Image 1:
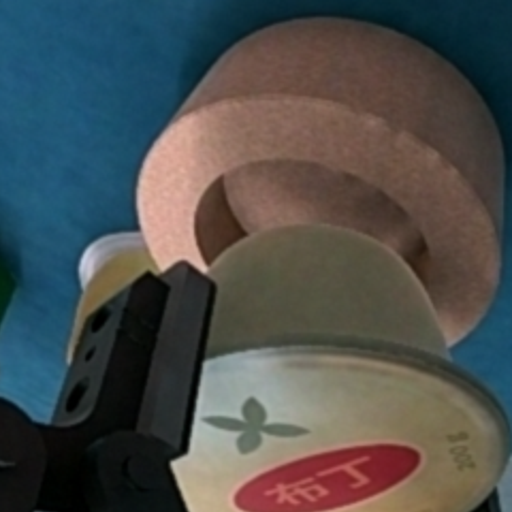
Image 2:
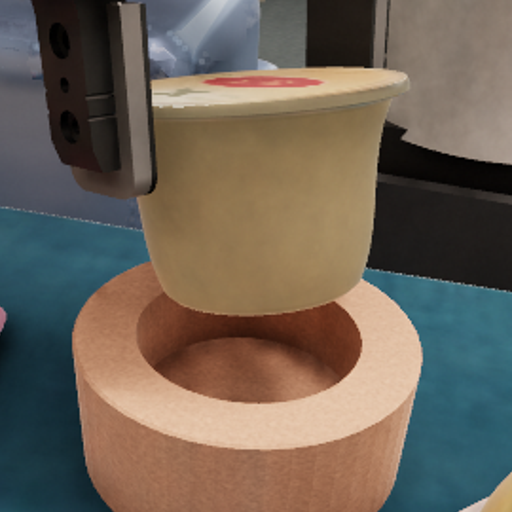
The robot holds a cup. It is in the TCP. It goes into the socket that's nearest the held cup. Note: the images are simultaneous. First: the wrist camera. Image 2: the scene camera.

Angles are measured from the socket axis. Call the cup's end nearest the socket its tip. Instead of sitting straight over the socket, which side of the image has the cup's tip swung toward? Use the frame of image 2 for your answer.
Right
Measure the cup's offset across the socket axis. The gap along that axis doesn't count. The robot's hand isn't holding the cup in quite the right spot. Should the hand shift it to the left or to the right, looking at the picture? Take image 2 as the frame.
It should shift it to the left.
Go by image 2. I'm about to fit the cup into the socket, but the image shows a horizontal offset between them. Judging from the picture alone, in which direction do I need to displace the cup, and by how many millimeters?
Left, 2.8 mm.
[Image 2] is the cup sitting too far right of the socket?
yes
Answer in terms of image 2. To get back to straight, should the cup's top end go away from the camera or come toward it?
Toward
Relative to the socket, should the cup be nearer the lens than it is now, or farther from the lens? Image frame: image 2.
Nearer
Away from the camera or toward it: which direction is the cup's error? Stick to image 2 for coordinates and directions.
Away from the camera.
